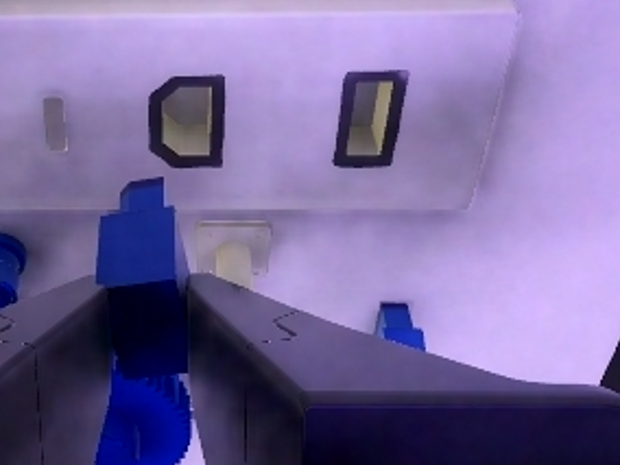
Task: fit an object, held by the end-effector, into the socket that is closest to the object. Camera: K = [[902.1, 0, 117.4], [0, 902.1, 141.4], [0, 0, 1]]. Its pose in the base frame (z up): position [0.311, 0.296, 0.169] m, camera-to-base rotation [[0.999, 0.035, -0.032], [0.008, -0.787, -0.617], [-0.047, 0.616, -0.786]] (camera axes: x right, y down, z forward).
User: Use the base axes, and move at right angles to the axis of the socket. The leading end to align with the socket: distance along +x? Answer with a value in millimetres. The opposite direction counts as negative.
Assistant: 7.1
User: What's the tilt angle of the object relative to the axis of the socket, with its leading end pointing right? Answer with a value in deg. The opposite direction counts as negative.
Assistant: -1
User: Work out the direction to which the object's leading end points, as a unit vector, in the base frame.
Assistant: [-0.01, -0.03, -1.00]
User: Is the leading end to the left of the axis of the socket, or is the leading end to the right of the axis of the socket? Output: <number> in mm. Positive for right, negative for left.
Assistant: -6.9
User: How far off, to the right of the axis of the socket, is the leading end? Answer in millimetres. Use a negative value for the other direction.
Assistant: -6.9
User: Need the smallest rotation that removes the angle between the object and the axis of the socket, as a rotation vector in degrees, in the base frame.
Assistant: [2, -1, 0]
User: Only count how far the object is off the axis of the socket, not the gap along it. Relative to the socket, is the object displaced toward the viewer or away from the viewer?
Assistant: Toward the viewer
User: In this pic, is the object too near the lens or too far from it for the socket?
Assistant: Too near
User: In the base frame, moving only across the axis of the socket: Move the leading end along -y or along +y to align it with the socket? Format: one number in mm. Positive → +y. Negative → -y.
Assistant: -4.3
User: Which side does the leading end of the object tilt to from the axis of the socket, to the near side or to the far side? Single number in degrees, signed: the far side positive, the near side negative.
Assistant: 2
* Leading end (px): (149, 215)
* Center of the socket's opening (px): (186, 123)
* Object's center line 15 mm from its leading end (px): (149, 277)
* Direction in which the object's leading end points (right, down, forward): [0.03, -0.59, 0.80]
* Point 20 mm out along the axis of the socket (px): (188, 187)
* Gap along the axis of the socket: 33.0 mm
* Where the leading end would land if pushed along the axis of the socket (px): (152, 105)
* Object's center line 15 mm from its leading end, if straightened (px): (147, 279)
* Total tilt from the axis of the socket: 2°
